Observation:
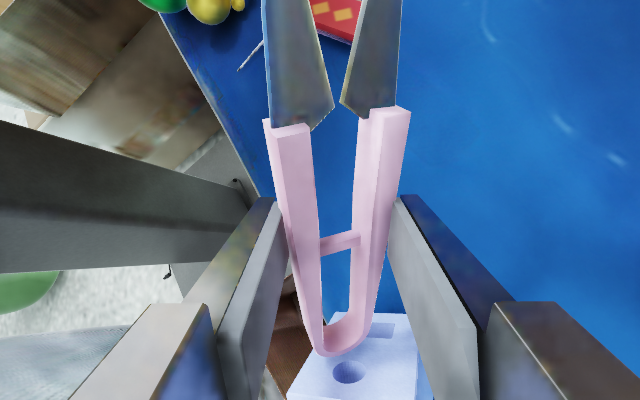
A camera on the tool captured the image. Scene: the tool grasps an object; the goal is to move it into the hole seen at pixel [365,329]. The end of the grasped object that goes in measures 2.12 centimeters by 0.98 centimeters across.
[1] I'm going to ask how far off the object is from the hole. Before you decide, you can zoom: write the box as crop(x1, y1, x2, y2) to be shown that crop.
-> crop(170, 60, 510, 400)
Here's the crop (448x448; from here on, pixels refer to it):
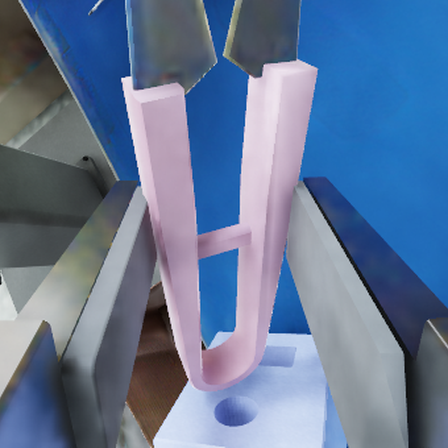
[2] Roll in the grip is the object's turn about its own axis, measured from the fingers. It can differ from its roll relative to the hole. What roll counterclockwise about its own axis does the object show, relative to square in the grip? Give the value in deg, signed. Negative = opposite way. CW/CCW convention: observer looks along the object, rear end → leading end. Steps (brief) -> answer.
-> Across its leading end, its midline runs from [201, 378] to [238, 364]
Square in the fingers, that would run from [200, 371] to [239, 371]
So it's rolled about 22° counterclockwise
Answer: 22
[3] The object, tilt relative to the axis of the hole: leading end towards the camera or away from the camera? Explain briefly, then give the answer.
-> If it were straight, the object would be seen about 59° from end-on
It's seen about 31° from end-on
Its rear end leans 59 - 31 = 28° towards the camera, so its leading end points away from the camera
Answer: Away
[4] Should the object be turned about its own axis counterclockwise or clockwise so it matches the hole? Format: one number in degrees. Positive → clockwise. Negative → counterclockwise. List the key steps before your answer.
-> Across its leading end, its midline runs from [201, 378] to [238, 364]
Matched to the hole, that would run from [201, 365] to [239, 376]
So it's rolled about 38° counterclockwise
Answer: 38
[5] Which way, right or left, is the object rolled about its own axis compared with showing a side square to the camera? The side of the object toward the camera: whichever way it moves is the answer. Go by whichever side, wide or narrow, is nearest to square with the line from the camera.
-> Right
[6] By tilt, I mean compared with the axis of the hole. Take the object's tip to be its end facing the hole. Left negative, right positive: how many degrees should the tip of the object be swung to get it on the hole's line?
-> 6°
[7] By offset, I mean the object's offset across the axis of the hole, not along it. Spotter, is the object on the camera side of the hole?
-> Yes
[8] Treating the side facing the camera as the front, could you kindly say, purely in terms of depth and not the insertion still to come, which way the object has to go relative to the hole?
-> Toward the back
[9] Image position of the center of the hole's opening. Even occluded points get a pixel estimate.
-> [256, 354]
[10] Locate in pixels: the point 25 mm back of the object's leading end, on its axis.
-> [220, 305]
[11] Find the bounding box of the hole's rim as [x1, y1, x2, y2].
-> [216, 343, 296, 367]
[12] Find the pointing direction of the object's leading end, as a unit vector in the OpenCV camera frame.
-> [0.03, 0.83, 0.56]
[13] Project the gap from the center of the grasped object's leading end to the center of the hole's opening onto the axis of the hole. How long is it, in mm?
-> 7.0 mm
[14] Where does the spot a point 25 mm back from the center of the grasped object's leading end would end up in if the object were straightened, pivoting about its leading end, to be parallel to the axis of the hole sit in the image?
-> [205, 276]
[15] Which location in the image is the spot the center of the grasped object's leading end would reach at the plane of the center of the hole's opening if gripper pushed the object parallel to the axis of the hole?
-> [224, 396]
